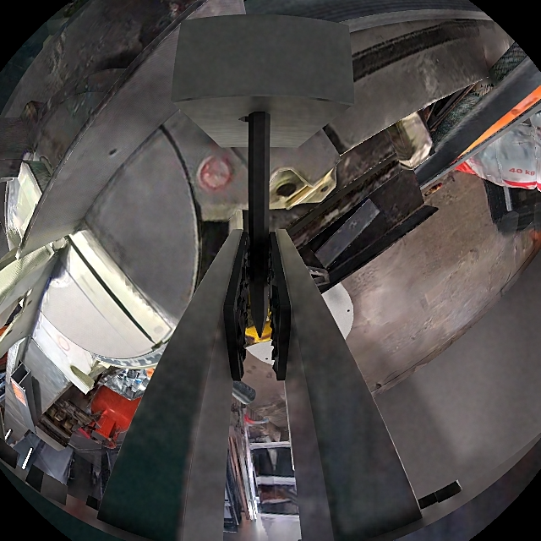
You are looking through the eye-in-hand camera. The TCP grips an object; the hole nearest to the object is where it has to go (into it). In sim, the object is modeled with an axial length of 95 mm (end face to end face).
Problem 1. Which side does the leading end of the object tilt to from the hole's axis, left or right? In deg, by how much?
0.3 deg left

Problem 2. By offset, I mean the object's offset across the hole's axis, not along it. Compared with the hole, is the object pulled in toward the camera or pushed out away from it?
Pulled in

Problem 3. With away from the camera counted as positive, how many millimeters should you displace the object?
9 mm

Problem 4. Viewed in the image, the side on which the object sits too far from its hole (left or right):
Right

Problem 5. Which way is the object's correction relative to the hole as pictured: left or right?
Left
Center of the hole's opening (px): (250, 119)
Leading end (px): (259, 113)
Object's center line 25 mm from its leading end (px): (258, 179)
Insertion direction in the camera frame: [0.01, -0.93, -0.37]
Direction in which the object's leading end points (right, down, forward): [0.01, -0.92, -0.39]
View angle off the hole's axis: 74.1 deg
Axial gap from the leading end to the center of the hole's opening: 0 mm
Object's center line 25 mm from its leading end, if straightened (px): (258, 179)
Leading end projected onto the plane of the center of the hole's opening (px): (259, 112)
